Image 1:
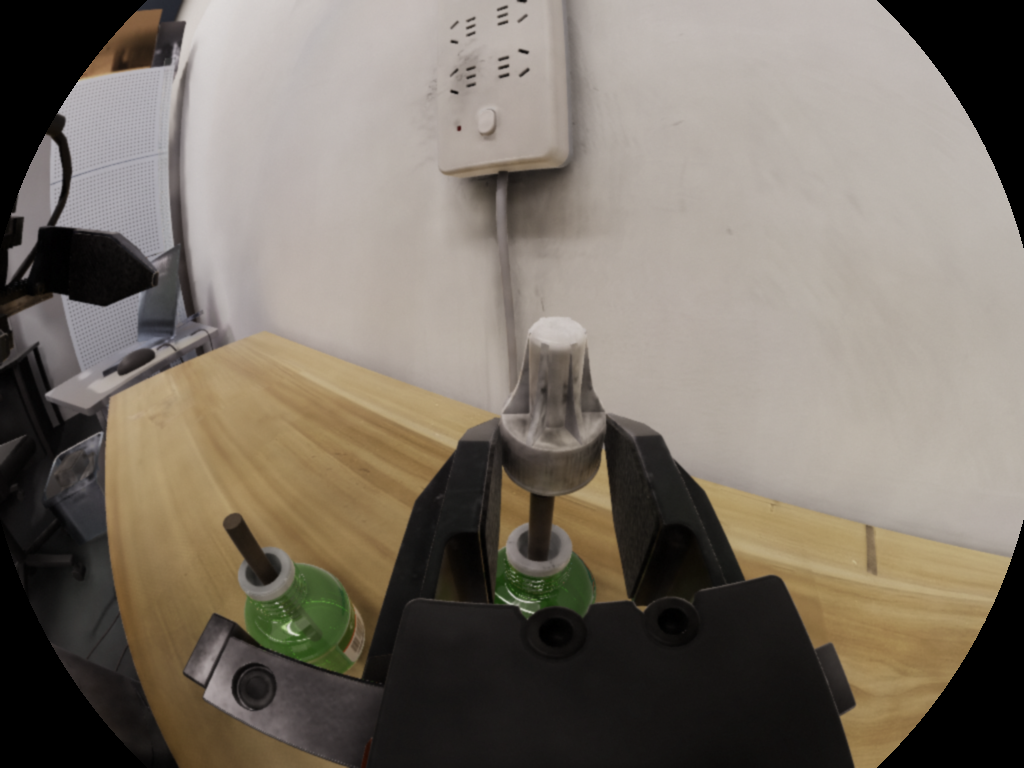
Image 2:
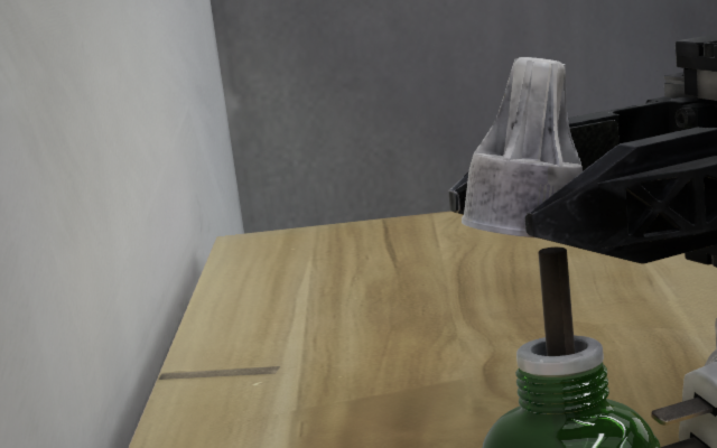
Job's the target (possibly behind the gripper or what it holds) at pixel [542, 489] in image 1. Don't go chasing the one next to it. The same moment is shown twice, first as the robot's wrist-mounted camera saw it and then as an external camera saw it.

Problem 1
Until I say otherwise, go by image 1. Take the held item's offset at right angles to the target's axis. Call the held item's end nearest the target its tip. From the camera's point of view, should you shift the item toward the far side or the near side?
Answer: The near side
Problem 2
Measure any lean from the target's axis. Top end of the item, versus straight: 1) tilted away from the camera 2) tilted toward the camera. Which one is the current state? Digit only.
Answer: 2
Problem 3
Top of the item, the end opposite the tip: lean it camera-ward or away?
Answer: Away
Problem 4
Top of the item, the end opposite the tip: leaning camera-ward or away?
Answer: Camera-ward
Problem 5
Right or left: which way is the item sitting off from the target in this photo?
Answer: right
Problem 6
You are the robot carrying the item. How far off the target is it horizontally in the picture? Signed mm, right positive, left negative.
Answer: +1.6 mm
